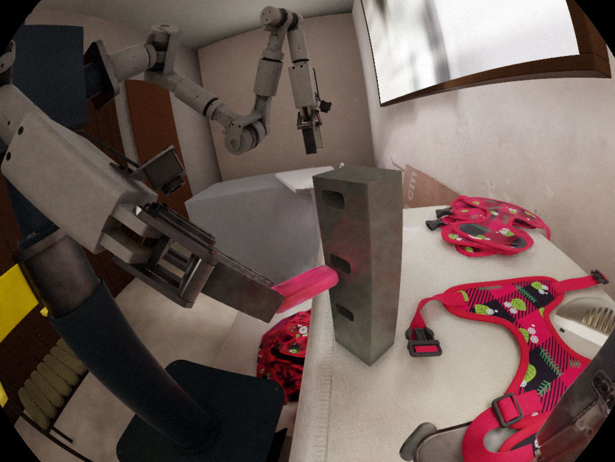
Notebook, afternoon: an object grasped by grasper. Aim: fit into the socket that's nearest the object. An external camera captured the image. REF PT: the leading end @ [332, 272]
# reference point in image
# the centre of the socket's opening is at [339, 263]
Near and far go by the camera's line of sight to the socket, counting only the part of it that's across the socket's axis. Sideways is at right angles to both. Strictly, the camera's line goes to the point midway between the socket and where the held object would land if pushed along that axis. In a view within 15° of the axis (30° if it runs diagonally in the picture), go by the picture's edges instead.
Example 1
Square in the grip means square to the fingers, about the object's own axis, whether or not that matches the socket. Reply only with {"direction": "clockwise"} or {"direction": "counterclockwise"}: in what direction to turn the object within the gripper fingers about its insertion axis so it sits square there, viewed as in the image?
{"direction": "counterclockwise"}
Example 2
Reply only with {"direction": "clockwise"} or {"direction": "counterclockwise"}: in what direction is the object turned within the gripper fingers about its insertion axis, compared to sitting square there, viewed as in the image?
{"direction": "clockwise"}
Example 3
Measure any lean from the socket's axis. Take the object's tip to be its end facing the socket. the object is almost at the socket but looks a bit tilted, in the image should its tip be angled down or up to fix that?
its tip should be angled up.
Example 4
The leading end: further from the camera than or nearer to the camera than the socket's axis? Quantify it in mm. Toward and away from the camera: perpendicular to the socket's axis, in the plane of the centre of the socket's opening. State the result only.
9.5 mm further
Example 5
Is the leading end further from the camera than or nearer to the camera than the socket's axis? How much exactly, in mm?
9.5 mm further
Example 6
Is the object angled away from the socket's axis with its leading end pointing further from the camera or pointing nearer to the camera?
nearer
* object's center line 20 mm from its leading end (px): [313, 282]
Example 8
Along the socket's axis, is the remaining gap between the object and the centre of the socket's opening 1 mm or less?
no
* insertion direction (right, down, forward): [0.79, -0.36, 0.50]
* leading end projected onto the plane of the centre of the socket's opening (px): [336, 269]
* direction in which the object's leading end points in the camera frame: [0.84, -0.33, 0.43]
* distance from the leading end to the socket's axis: 9.9 mm
